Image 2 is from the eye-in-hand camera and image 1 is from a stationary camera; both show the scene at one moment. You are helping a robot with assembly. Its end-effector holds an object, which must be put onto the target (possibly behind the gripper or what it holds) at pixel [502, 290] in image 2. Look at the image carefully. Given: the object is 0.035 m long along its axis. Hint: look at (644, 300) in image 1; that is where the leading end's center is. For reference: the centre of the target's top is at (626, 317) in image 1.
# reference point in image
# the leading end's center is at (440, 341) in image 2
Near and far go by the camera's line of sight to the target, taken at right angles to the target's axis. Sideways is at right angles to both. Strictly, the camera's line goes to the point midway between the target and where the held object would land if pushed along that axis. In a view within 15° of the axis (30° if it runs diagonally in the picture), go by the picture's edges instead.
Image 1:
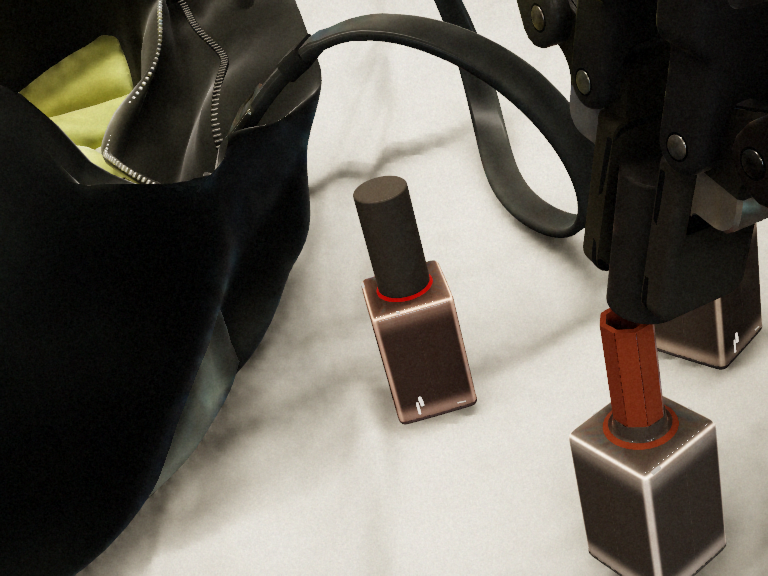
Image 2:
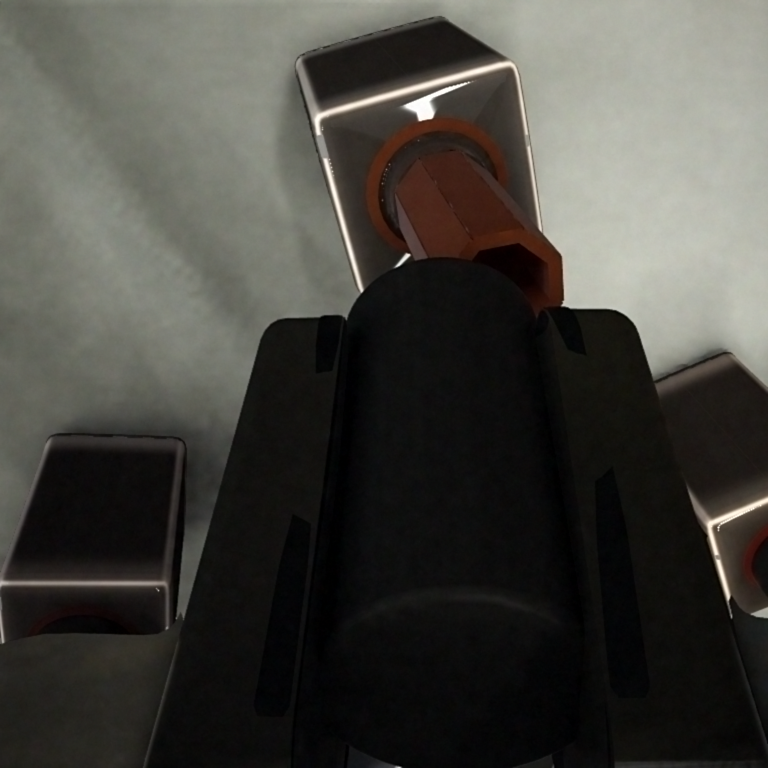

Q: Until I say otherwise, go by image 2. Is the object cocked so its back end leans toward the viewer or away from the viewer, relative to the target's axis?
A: away
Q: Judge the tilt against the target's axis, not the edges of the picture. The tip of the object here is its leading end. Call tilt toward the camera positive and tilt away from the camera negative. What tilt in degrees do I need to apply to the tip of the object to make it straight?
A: -2°
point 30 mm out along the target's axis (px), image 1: (611, 205)
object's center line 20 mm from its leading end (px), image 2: (449, 504)
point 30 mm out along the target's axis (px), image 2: (619, 470)
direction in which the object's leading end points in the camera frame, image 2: [0.02, -0.59, 0.80]
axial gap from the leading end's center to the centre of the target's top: 8 mm
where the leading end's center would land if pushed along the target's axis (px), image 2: (423, 302)
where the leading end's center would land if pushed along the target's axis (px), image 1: (648, 331)
